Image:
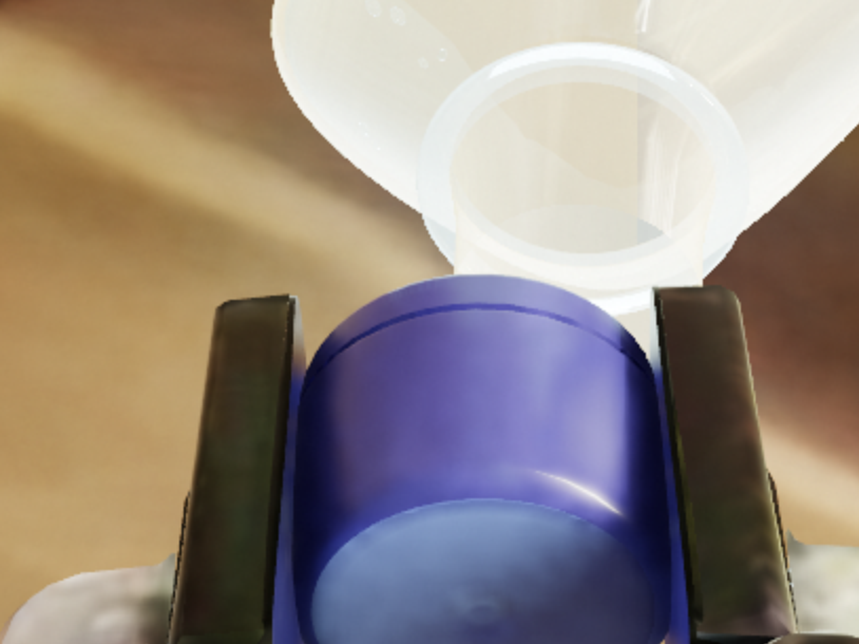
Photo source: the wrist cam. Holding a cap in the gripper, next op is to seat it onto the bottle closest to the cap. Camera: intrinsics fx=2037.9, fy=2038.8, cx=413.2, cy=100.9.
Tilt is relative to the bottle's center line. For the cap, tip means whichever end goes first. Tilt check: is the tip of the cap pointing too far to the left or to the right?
left

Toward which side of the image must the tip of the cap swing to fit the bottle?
Right

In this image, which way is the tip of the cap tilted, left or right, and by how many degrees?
Left, 5 degrees

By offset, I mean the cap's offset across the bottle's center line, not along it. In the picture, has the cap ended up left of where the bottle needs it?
Yes

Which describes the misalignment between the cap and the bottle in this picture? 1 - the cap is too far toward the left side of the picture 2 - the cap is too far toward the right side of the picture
1

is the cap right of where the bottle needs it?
no

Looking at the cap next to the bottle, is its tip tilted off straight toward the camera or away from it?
Its tip is tilted off toward the camera.

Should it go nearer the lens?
No
